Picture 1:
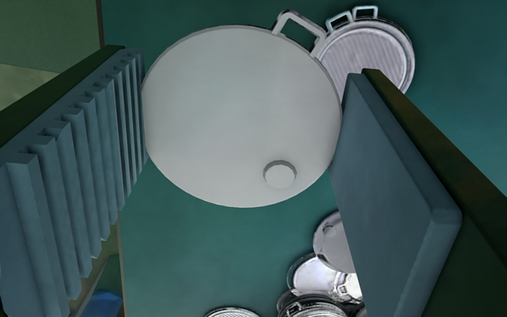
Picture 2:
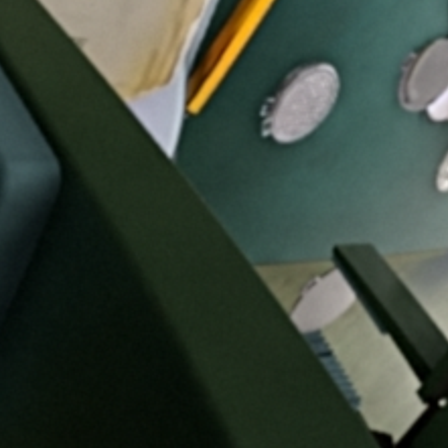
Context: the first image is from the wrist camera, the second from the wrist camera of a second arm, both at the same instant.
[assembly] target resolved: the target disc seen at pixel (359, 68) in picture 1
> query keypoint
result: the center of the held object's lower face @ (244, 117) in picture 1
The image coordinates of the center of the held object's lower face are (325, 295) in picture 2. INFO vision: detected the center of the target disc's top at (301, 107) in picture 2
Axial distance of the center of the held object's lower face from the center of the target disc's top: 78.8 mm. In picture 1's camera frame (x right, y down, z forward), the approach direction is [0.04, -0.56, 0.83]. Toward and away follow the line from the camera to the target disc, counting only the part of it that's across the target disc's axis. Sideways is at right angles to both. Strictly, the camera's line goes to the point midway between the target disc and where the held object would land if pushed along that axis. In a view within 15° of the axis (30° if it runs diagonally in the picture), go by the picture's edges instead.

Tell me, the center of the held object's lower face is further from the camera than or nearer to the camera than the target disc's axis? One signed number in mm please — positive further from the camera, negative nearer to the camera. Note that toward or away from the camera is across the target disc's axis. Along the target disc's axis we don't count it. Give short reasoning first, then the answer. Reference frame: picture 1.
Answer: Picture 1: leading end at (244, 117), target disc at (359, 68)
Picture 2: leading end at (325, 295), target disc at (301, 107)
Let g be the gap along the axis, d the offset away from picture 1's camera, and s the offset to the right in picture 1
s ≈ -32.7 mm
In picture 1 it looks -2.0 mm out along the axis: 0.41 g + 0.89 d + 0.22 s = -2.0
In picture 2 it looks 67.6 mm out along the axis: 0.82 g + 0.37 d - 0.44 s = 67.6
Solving: g = 78.6 mm, d = -30.4 mm
Answer: -30.4
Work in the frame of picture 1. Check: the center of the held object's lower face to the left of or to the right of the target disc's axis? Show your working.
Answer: Leading end at (244, 117), target disc at (359, 68)
Gap along the axis ≈ 78.8 mm
Pushed straight on, it lands at (256, 17)
Its miss has a component of 87.3 px to the left
Scale that way ≈ 2.67 px/mm
Offset = 87.3 / 2.67 = 32.7 mm
Answer: Left
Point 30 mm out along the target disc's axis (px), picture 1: (375, 101)
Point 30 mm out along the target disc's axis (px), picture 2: (336, 145)
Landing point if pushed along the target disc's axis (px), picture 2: (241, 181)
